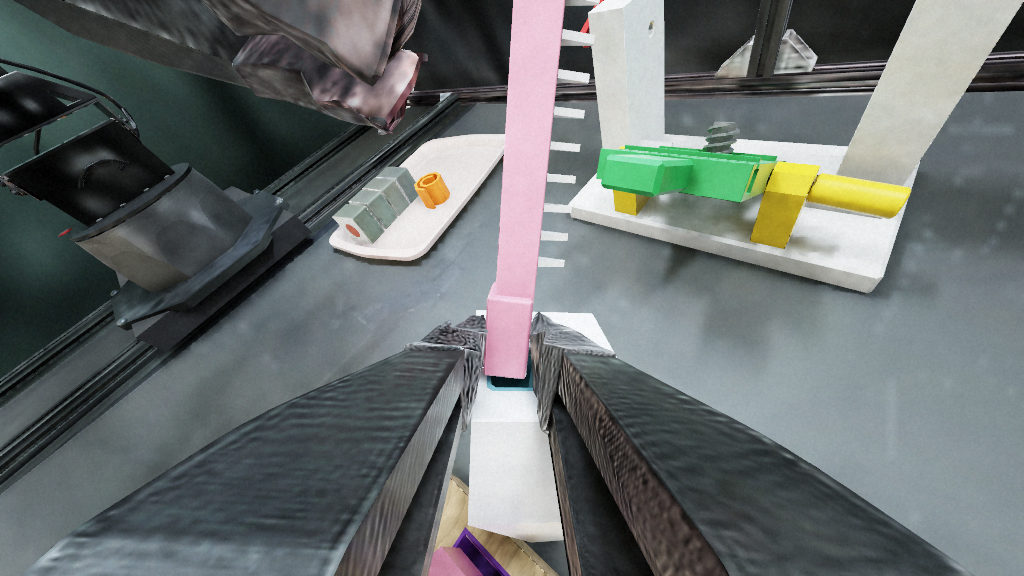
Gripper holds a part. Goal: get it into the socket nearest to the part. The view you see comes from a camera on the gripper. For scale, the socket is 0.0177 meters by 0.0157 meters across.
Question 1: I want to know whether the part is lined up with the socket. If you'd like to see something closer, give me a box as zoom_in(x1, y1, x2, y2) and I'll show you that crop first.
zoom_in(350, 190, 640, 480)
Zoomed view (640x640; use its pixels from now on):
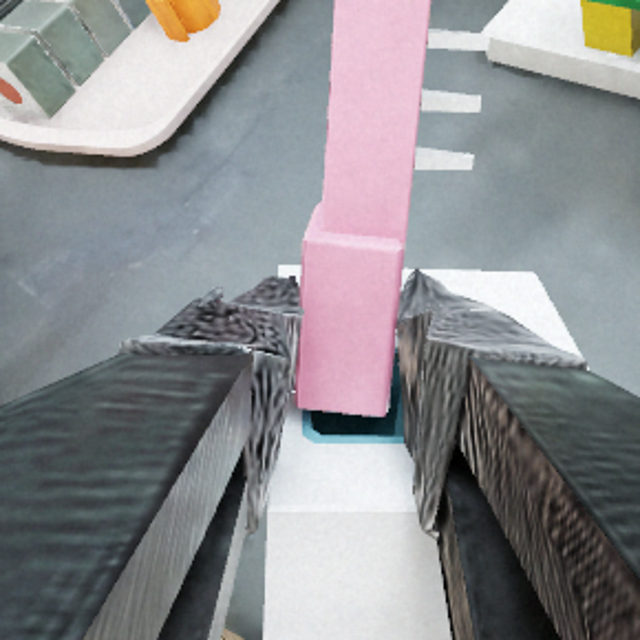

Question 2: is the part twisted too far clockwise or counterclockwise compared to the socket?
clockwise

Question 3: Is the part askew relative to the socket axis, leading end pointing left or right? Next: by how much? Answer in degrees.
1 degree right

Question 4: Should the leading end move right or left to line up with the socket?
Right

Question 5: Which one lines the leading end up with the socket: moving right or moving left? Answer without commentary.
Right

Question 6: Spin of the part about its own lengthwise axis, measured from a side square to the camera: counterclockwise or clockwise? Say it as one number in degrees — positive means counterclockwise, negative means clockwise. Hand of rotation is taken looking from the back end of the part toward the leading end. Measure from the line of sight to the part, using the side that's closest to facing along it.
-3

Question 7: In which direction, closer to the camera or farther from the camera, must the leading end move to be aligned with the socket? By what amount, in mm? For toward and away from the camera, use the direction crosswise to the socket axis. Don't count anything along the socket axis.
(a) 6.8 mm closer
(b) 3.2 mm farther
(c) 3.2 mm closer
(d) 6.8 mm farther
b

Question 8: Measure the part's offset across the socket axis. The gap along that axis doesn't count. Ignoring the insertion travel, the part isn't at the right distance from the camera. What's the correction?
Move it farther from the camera.

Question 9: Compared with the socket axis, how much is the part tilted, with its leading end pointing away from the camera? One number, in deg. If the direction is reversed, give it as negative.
-5

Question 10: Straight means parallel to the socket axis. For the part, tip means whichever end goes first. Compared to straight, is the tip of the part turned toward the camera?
Yes
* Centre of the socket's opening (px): [366, 391]
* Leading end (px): [344, 386]
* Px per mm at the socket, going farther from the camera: 4.6
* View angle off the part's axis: 56 degrees
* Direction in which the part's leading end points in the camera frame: [-0.07, 0.93, 0.35]
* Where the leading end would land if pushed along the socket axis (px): [343, 404]
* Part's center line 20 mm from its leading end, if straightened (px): [356, 256]
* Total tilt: 5 degrees
